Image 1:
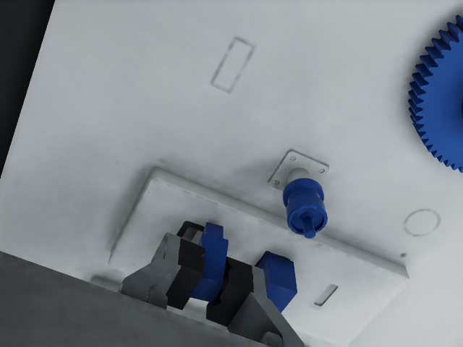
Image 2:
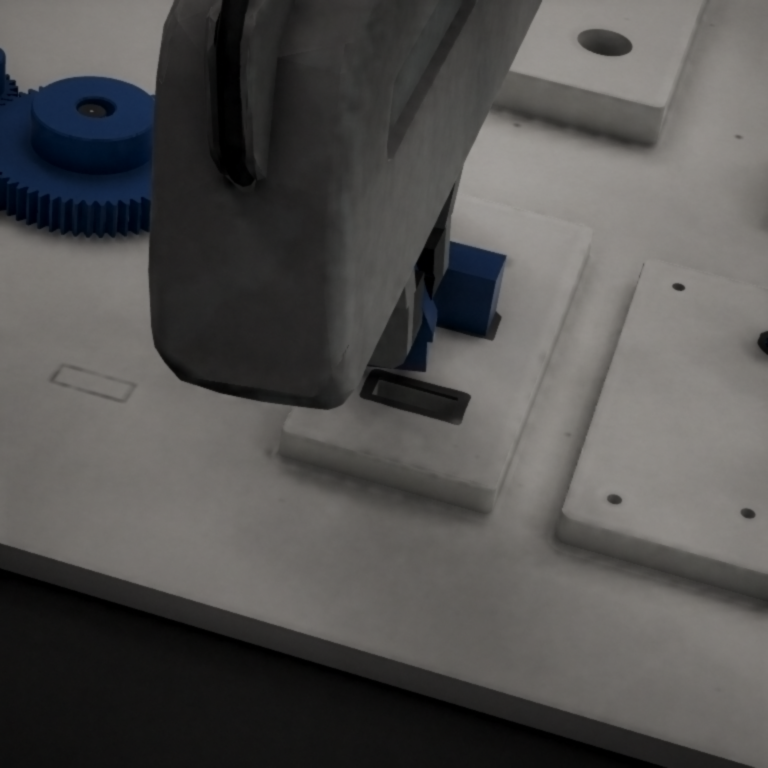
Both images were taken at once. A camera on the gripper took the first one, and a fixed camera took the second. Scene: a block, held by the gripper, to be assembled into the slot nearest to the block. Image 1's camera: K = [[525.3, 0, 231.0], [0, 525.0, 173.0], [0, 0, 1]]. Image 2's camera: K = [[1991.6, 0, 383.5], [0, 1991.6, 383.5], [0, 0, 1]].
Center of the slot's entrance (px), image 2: x=415, y=396
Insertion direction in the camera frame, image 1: [0.01, -0.57, 0.82]
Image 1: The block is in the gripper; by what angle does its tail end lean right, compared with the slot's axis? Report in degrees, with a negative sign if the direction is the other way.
0
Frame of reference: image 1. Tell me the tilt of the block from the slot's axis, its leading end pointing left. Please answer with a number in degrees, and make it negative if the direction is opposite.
0
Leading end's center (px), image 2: x=387, y=359
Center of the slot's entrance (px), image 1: x=187, y=246
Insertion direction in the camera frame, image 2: [-0.12, 0.78, 0.61]
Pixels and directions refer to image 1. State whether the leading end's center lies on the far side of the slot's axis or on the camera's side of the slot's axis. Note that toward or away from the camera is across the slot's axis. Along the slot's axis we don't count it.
Camera's side
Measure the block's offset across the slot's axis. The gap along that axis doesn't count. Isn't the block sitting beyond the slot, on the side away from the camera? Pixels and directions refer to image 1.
No
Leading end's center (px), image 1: x=207, y=243
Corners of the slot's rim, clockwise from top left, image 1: x=188, y=226, x=206, y=233, x=185, y=265, x=168, y=259
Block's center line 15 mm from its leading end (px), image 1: x=206, y=268
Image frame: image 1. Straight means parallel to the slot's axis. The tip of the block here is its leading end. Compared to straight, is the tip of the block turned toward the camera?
No
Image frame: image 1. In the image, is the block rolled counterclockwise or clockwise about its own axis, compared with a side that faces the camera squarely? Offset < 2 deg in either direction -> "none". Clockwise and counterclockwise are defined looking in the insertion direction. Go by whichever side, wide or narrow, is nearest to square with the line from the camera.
Clockwise
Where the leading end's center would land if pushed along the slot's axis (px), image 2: x=385, y=373
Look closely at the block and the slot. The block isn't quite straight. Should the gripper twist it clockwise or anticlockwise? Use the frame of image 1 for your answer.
clockwise
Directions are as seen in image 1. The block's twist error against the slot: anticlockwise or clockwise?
The twist error is anticlockwise.
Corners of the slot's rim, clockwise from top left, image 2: x=379, y=375, x=459, y=398, x=451, y=416, x=370, y=394
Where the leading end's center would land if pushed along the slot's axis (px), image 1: x=208, y=236
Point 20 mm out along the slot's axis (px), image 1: x=183, y=283
